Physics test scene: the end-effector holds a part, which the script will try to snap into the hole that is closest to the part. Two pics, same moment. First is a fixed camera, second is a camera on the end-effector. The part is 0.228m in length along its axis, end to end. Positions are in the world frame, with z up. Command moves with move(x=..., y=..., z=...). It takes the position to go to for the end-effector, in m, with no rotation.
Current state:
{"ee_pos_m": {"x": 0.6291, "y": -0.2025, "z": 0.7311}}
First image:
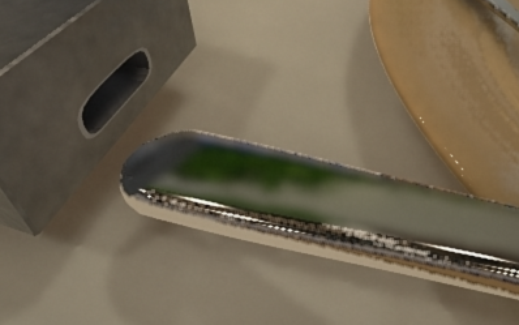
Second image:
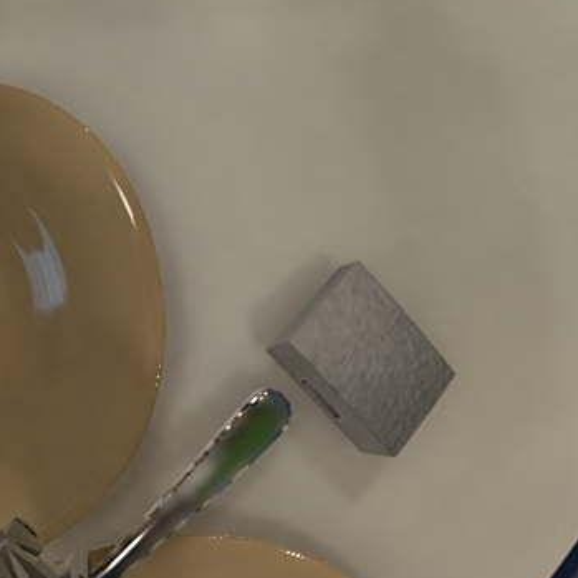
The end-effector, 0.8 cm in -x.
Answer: move(x=0.6211, y=-0.2025, z=0.7311)
